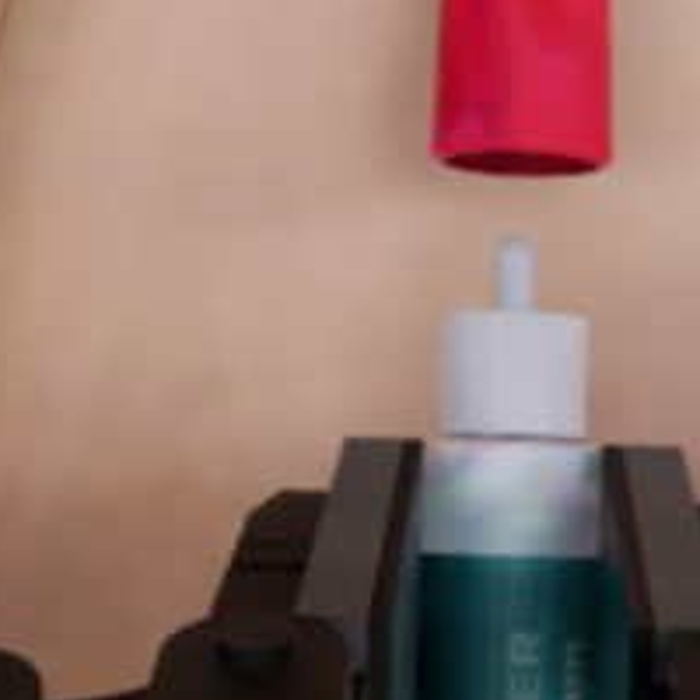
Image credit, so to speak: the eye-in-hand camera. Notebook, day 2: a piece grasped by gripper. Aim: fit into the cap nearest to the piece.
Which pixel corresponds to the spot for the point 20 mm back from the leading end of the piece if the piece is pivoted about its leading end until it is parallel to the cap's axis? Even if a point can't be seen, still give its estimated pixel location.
[510, 466]
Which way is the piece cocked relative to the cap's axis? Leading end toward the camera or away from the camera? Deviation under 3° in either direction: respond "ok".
ok
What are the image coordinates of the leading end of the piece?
[516, 235]
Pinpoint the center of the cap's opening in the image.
[521, 163]
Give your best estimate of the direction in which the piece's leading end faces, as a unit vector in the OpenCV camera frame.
[0.02, -0.99, 0.15]
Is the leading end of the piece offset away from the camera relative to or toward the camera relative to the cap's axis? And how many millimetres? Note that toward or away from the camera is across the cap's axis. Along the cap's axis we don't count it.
2 mm toward
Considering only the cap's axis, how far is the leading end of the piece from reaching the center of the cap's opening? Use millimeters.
7 mm
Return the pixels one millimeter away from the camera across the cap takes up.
1.7
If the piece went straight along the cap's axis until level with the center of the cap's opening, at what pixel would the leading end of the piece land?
[518, 160]
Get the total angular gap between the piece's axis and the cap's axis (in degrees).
1
